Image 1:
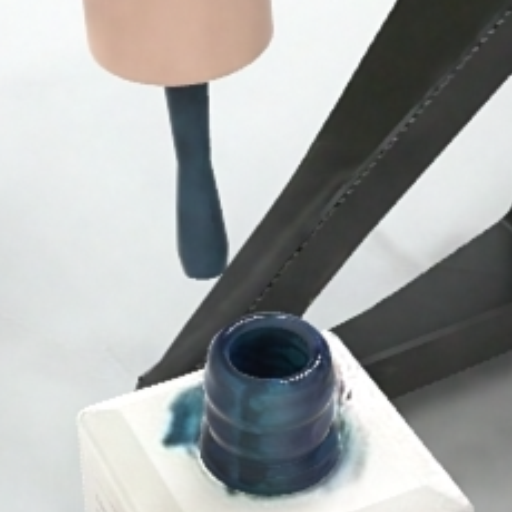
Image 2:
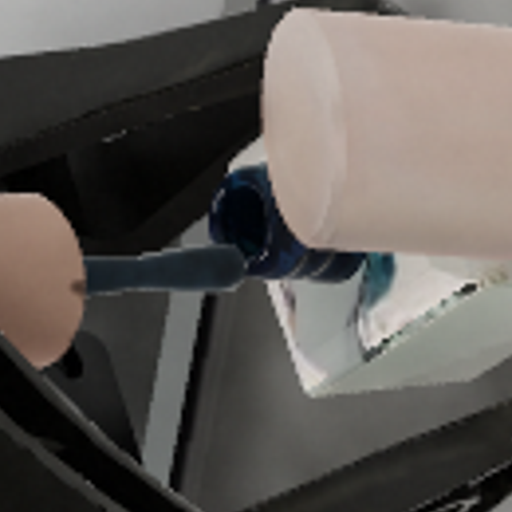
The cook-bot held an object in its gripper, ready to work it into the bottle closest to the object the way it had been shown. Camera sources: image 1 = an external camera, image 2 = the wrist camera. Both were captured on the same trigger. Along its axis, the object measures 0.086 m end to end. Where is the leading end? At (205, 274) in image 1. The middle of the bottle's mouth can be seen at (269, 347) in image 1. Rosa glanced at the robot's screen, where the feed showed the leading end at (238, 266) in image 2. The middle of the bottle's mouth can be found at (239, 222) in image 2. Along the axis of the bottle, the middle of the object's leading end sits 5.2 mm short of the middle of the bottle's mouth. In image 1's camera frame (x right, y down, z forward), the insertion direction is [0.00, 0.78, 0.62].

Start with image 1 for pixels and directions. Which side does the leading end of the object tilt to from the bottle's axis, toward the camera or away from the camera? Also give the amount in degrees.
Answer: toward, 1°

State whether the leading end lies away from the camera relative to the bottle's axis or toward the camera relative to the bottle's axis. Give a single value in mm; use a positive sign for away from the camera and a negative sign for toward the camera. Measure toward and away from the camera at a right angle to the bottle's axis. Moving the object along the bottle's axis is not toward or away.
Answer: +4.5

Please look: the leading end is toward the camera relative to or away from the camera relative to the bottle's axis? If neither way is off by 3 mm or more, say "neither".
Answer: away

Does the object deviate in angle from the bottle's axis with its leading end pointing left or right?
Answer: right

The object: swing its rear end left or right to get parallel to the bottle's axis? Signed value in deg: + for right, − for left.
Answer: +3
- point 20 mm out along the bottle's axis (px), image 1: (270, 170)
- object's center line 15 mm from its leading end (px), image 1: (191, 138)
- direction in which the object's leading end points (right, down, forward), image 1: [0.06, 0.79, 0.61]
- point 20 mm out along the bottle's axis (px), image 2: (77, 226)
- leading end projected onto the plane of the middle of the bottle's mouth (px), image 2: (278, 264)
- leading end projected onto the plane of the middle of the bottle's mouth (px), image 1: (206, 317)

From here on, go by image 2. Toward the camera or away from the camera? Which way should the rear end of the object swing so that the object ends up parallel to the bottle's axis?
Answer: away
